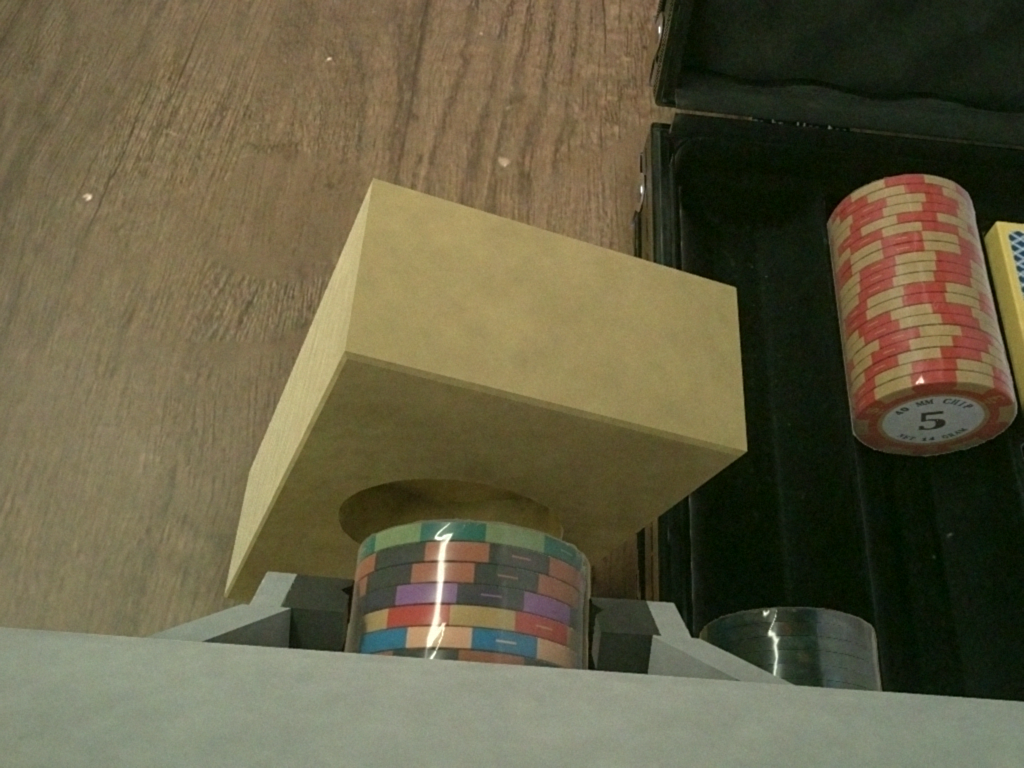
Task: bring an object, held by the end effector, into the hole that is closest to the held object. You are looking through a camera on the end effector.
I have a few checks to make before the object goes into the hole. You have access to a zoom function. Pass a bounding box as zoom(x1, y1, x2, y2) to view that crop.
zoom(340, 268, 840, 768)
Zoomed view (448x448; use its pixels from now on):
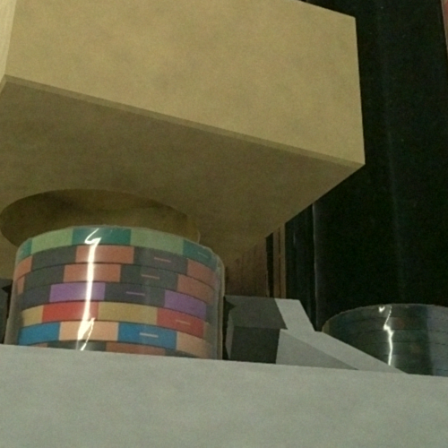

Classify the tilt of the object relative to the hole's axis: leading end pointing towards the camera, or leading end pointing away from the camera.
towards

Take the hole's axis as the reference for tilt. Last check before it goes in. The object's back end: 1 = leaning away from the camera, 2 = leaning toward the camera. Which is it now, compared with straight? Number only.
1

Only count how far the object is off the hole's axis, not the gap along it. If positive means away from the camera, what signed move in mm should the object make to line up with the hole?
+8.0 mm

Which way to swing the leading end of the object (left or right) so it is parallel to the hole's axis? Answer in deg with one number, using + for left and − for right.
0

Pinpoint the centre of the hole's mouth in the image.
(99, 233)

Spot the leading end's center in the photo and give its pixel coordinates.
(120, 260)

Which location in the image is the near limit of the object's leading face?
(125, 222)

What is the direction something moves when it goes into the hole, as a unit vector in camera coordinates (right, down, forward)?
[0.06, -0.86, 0.51]

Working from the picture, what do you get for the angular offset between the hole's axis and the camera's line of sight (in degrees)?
67°

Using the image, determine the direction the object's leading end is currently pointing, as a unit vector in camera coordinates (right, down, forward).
[0.06, -0.88, 0.48]

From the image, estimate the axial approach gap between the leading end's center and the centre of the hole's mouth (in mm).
8.7 mm

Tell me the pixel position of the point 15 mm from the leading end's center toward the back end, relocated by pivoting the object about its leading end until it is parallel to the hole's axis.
(114, 335)

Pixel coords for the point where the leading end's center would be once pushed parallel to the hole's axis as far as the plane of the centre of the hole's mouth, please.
(123, 219)

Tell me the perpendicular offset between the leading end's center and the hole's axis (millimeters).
9.2 mm

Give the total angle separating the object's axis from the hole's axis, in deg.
2°
